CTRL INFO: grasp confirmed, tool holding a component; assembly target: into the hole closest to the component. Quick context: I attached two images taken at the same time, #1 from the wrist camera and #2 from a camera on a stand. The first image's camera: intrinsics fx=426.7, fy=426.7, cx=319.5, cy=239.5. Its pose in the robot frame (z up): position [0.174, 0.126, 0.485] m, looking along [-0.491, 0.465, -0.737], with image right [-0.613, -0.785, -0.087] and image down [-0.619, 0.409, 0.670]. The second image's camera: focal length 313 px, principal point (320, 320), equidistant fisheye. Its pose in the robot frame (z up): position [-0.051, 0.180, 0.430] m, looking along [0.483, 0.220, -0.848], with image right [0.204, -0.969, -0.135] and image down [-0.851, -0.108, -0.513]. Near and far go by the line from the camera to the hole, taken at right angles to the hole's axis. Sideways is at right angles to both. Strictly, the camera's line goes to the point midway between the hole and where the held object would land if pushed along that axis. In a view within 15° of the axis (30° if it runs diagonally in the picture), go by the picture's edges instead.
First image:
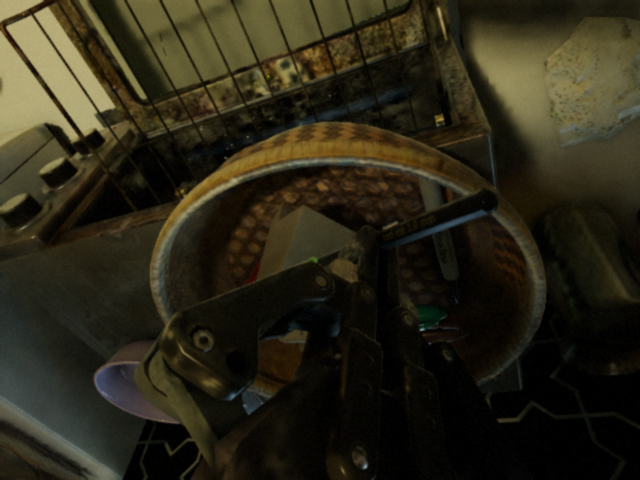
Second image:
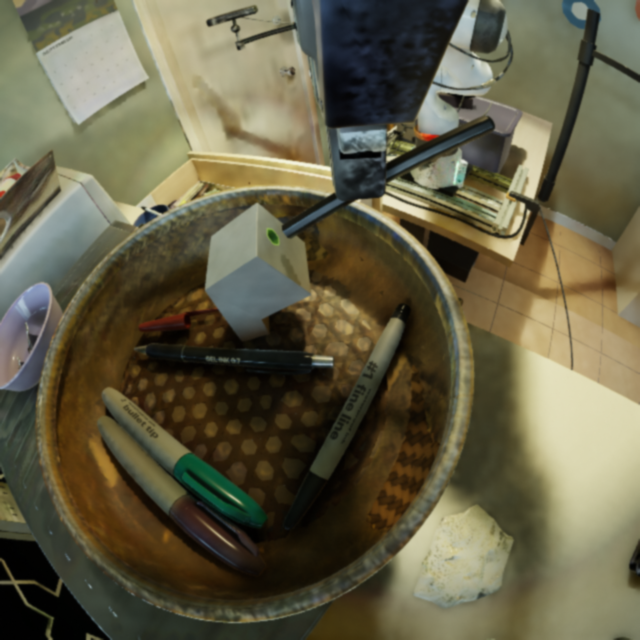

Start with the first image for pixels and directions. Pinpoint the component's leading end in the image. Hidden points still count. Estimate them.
(324, 263)

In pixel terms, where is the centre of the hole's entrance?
(314, 266)

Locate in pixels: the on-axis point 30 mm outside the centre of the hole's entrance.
(343, 256)

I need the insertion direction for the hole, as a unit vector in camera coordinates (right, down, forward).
[-0.48, 0.21, 0.85]

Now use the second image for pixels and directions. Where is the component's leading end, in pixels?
(286, 231)

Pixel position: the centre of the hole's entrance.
(273, 236)

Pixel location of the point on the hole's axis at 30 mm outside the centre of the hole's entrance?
(322, 207)

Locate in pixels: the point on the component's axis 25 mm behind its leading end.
(328, 205)

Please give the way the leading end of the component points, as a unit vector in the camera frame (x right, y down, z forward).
[-0.82, 0.38, 0.43]

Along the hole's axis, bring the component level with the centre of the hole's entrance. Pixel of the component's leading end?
(274, 239)

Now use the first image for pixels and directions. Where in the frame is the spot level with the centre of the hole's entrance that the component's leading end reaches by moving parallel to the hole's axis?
(316, 265)

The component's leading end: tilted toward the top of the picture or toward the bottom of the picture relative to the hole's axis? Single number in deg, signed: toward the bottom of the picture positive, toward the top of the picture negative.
0.9

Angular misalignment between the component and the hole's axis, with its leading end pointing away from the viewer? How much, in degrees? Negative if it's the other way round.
1.3
